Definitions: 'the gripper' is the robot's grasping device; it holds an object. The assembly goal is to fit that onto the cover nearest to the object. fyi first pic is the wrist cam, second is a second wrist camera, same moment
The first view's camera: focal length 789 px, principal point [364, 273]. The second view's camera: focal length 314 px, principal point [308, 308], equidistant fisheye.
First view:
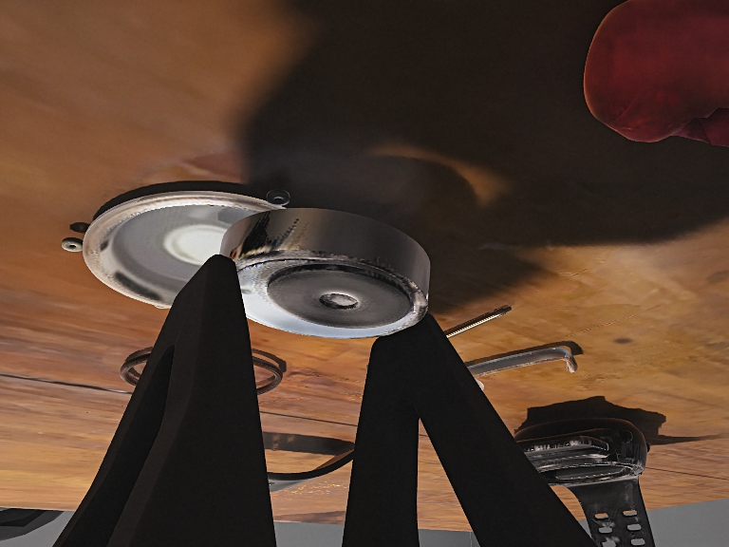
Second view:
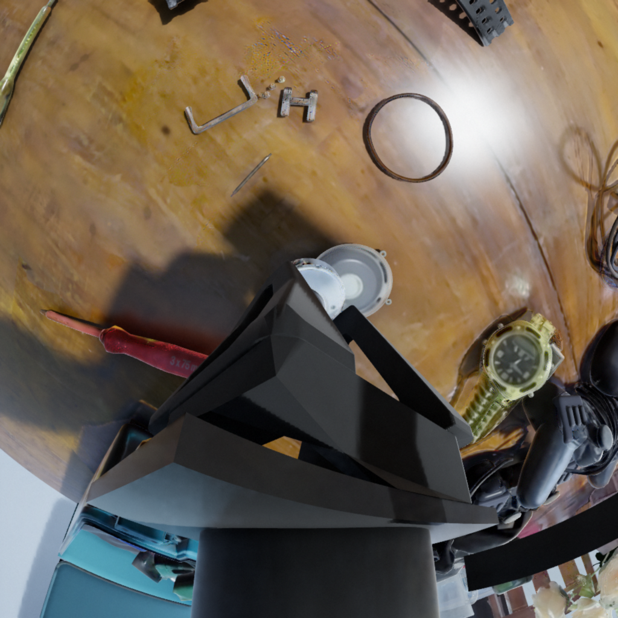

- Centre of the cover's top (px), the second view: [348, 288]
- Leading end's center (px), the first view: [325, 260]
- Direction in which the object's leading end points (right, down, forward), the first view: [0.09, -0.90, 0.43]

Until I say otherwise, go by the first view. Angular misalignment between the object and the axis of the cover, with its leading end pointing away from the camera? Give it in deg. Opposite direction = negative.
0.3
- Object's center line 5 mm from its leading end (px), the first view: [322, 288]
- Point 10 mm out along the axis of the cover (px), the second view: [351, 297]
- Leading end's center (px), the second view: [305, 292]

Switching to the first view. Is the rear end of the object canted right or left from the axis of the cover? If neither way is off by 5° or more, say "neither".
Left

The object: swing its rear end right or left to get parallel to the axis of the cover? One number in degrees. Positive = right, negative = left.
7.8
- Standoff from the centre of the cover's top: 3.9 mm
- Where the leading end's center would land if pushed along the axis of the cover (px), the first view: [325, 240]
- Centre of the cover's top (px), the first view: [207, 252]
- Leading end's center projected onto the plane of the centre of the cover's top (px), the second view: [305, 289]

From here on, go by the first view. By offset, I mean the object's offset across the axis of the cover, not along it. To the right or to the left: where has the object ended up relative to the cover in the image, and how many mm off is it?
To the right, 20.0 mm

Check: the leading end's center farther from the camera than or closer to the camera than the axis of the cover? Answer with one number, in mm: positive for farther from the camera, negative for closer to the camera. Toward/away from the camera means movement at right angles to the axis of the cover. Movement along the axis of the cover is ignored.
-5.7

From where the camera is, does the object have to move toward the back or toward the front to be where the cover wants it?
back

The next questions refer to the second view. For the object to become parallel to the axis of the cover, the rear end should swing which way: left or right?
Left

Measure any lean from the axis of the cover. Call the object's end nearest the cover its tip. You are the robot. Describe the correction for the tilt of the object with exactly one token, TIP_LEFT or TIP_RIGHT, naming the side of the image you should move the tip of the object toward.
TIP_RIGHT
